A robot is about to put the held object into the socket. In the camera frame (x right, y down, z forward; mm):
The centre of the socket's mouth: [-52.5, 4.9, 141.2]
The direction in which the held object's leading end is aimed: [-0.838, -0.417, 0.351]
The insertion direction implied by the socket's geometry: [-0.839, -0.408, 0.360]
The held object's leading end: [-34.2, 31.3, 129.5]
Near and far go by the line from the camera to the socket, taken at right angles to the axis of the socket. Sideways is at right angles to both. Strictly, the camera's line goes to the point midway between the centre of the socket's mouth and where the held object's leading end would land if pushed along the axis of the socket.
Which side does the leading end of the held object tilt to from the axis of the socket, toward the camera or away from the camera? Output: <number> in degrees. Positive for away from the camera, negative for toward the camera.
-1
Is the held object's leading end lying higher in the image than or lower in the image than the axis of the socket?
Lower
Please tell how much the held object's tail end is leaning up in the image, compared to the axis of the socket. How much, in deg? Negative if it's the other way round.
0
